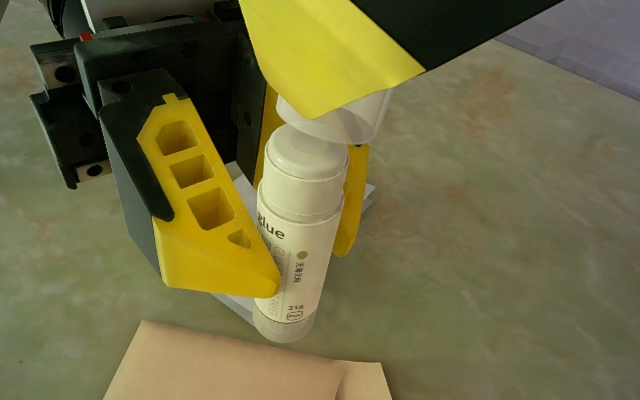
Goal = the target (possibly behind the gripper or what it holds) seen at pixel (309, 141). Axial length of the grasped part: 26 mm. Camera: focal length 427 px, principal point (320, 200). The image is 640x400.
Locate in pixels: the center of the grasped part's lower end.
(327, 119)
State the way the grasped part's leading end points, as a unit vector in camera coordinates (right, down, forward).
[-0.25, 0.81, 0.52]
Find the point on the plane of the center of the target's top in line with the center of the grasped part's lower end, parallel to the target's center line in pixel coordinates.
(322, 144)
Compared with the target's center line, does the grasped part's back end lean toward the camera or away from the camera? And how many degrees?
14° away
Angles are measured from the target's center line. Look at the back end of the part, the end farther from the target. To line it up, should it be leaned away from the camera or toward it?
Toward it
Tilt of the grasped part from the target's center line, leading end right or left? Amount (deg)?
6° left
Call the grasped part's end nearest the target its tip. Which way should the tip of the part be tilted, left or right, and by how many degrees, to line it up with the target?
Right, 6 degrees
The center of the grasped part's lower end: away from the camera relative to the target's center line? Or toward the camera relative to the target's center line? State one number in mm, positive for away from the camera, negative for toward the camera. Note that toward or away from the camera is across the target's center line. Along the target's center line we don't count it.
-0.5
